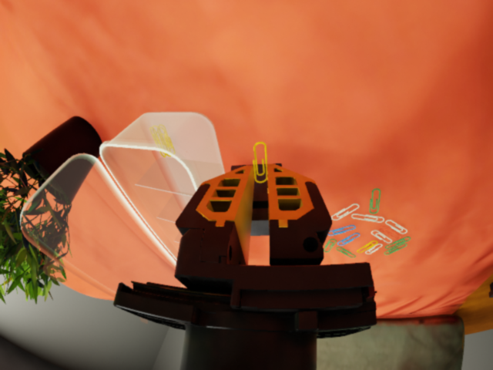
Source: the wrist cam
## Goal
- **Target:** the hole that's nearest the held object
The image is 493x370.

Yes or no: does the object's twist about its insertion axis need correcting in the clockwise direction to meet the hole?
Yes

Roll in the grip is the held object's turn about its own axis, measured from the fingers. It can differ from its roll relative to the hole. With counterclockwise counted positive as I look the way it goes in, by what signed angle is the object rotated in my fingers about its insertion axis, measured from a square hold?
13°

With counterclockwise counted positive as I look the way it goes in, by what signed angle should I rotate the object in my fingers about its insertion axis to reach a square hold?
-13°

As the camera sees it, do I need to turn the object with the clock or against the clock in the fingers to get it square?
with

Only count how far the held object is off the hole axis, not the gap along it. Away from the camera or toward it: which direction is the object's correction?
Toward the camera.

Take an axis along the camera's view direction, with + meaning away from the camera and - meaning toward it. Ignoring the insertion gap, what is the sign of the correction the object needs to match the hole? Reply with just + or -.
-

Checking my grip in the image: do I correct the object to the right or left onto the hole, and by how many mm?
Left, 2.4 mm

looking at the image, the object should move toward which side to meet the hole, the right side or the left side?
the left side
